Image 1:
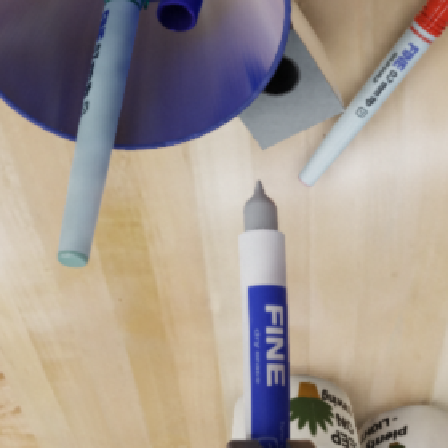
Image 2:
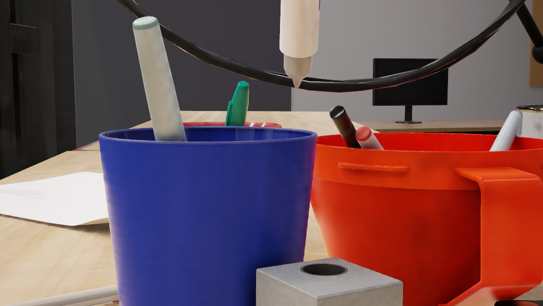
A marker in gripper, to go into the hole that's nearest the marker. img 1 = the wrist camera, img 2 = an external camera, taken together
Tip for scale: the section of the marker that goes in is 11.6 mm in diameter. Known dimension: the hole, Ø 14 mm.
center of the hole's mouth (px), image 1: (275, 75)
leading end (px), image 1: (258, 180)
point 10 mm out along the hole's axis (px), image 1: (278, 89)
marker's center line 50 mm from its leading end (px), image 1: (265, 376)
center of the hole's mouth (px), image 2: (323, 269)
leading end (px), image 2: (296, 88)
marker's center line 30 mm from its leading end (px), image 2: (300, 3)
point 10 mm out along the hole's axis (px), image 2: (324, 239)
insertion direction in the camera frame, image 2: [-0.01, 0.99, 0.10]
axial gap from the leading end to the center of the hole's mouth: 58.9 mm
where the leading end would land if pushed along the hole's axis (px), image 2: (295, 269)
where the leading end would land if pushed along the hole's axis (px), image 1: (246, 76)

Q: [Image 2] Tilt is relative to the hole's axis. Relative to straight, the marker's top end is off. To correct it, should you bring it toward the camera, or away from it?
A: away

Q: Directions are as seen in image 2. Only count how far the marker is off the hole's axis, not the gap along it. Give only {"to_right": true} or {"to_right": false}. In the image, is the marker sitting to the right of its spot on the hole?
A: {"to_right": false}

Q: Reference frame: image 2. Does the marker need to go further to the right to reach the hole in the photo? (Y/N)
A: Y
